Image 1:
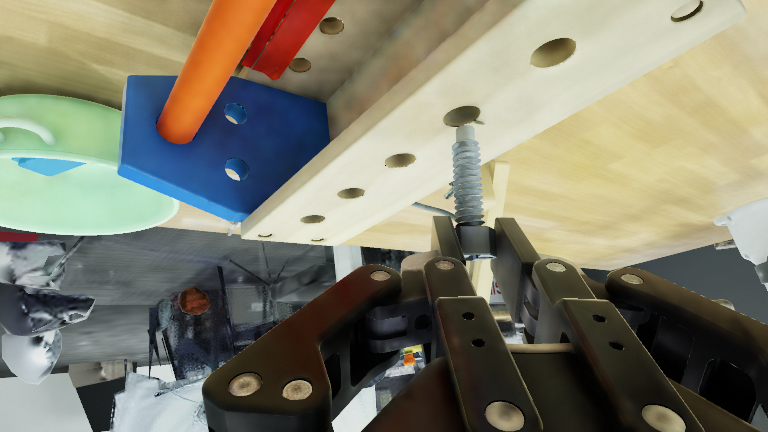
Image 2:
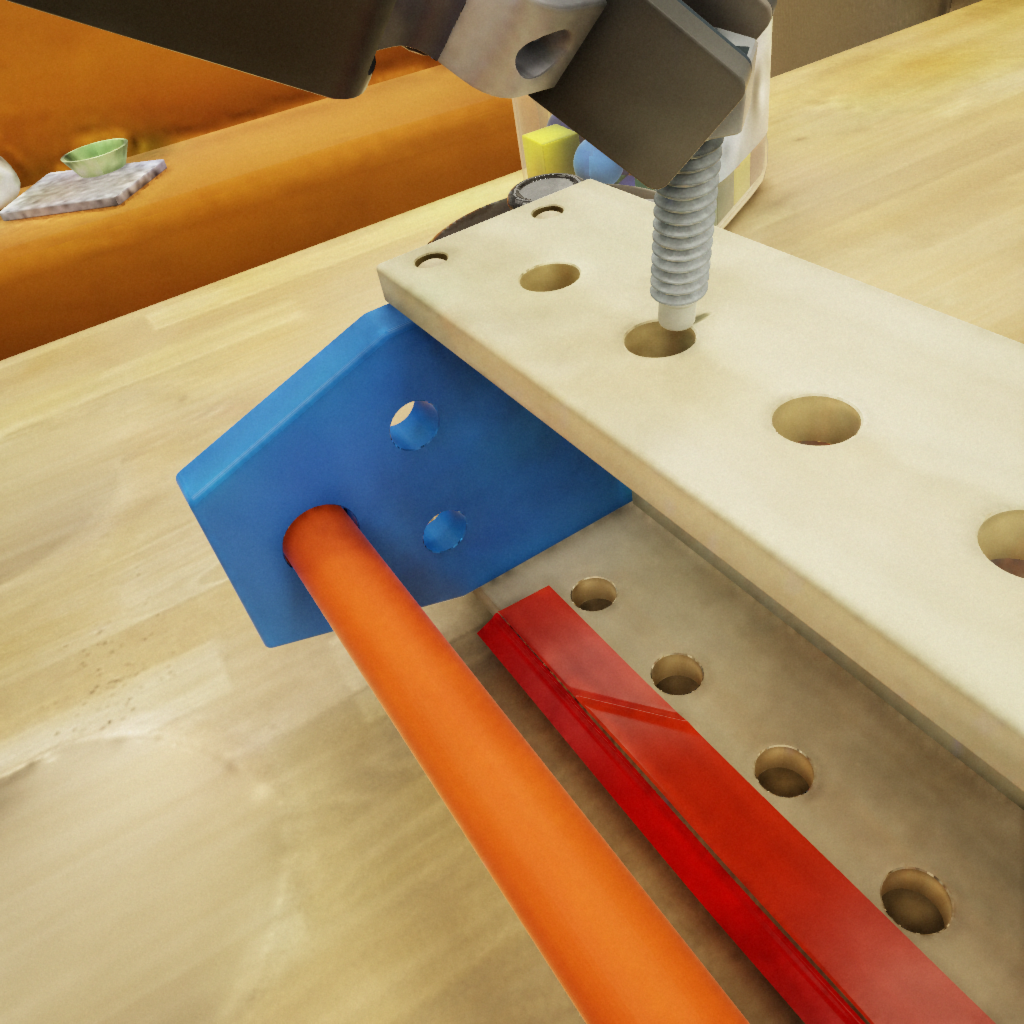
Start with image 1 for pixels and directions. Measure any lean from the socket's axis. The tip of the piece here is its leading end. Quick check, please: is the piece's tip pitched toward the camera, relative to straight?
Yes

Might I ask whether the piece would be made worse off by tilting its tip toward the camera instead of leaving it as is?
Yes

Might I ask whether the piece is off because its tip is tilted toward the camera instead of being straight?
Yes

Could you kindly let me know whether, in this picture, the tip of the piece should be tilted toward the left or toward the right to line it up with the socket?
The tip should be tilted toward the left.

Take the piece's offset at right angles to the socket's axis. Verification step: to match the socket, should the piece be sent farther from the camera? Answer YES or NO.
NO
